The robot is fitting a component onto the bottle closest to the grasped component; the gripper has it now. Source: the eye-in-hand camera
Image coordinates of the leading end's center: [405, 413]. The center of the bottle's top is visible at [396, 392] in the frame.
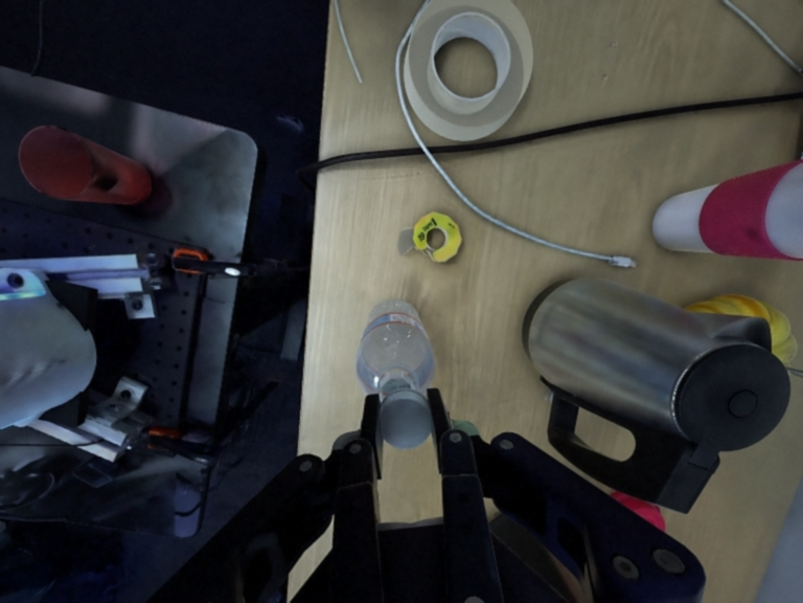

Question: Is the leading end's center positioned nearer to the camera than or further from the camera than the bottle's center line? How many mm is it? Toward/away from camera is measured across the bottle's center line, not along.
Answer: 0.6 mm nearer

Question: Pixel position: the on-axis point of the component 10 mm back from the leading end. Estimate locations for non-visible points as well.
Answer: [405, 422]

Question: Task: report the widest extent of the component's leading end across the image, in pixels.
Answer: 53

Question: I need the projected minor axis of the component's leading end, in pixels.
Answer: 51

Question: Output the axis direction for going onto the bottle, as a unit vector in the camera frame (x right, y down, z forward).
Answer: [-0.04, -0.17, 0.99]

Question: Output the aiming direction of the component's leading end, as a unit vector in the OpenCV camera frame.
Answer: [-0.01, -0.07, 1.00]

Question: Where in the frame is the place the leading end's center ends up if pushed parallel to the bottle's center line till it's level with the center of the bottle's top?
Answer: [403, 391]

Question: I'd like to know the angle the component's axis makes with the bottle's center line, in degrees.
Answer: 6
